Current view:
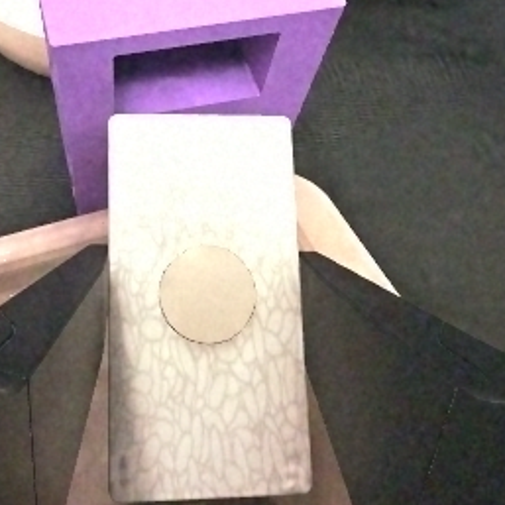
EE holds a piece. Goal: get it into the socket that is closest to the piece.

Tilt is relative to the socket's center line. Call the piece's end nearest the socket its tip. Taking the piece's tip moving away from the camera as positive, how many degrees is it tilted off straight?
-14°

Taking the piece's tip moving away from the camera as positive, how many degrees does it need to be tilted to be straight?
14°

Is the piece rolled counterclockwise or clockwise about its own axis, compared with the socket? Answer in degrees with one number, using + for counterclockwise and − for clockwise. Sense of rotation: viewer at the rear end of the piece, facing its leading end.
1

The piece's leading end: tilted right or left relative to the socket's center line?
Right

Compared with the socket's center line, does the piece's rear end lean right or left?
Left

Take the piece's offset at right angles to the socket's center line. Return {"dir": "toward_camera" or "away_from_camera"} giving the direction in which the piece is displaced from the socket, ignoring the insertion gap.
{"dir": "toward_camera"}

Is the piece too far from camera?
No

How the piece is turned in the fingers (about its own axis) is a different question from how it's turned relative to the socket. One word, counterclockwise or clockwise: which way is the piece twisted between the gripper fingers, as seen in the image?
clockwise

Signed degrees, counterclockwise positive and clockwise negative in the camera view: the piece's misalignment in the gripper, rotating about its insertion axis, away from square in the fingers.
-3°

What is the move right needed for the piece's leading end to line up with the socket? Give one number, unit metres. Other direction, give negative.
0.004

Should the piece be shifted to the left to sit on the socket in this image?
No

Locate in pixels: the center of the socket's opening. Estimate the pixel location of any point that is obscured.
(194, 77)

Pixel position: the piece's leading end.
(194, 130)

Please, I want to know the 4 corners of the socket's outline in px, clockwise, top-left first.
(112, 56), (281, 31), (260, 95), (114, 119)

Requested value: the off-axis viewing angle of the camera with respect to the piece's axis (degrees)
71°

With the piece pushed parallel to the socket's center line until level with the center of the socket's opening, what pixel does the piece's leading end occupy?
(177, 81)

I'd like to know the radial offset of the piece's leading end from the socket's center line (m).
0.004 m

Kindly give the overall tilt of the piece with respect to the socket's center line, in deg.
22°
